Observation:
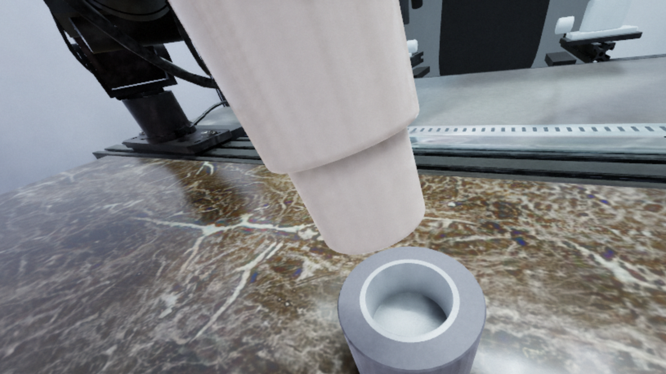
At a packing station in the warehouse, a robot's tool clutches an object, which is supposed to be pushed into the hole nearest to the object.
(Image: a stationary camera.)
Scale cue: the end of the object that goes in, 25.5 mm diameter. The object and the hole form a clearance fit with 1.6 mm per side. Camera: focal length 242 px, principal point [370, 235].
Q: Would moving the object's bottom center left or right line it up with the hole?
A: right
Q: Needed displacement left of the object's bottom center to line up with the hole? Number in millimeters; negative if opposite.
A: -7
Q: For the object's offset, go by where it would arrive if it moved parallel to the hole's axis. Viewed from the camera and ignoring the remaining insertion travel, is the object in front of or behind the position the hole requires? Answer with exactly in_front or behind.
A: in_front
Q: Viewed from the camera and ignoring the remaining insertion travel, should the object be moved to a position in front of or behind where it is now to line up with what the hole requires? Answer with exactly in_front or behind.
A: behind
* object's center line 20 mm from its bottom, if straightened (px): [361, 140]
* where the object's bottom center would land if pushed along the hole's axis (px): [386, 301]
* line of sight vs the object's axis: 62°
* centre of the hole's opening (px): [407, 294]
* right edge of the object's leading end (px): [425, 208]
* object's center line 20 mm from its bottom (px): [343, 141]
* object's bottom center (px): [374, 222]
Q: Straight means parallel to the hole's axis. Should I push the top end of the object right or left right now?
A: Right
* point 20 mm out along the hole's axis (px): [405, 251]
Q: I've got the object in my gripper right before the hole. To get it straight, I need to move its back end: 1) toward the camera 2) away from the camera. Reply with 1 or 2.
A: 1
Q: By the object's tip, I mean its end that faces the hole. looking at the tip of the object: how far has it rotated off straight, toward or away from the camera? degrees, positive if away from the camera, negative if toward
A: -7°
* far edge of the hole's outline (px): [403, 263]
